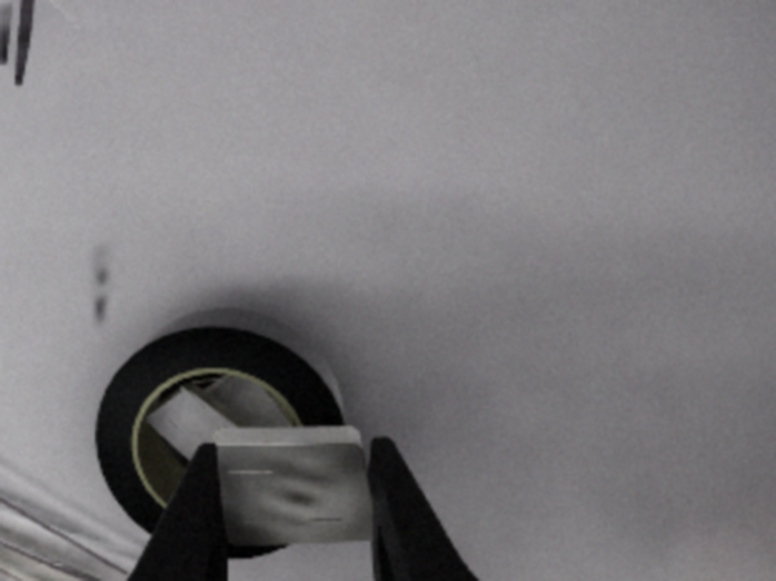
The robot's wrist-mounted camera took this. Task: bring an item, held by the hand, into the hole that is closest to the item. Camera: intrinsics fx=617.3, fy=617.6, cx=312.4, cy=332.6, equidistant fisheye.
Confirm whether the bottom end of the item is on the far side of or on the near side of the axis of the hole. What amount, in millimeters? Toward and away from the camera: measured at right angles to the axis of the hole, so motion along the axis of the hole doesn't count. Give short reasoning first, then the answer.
Leading end at (297, 475), hole at (218, 453)
Gap along the axis ≈ 19.5 mm
Pushed straight in, it lands at (297, 434)
Its miss has a component of 32.5 px to the near side
Scale that way ≈ 4.16 px/mm
Offset = 32.5 / 4.16 = 7.8 mm
So: 7.8 mm to the near side
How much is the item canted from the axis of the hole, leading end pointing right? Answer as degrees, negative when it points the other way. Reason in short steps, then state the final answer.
Leading end at (297, 475)
10 mm back along its center line: (297, 500)
If it were straight, that would be at (296, 500)
The difference has a component of 0.7 px right
At about 5.79 px/mm, that's 0.7 / 5.79 = 0.1 mm
Its back end leans asin(0.1 / 10) = 1° that way, so its leading end points left
So: -1
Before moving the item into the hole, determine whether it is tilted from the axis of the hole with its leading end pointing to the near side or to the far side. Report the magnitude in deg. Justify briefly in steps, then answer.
If it were straight, the item would be seen about 27° from end-on
It's seen about 26° from end-on
Its back end leans 27 - 26 = 1° to the near side, so its leading end points to the far side
So: 1° to the far side
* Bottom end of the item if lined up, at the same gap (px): (205, 495)
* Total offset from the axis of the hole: 18.2 mm
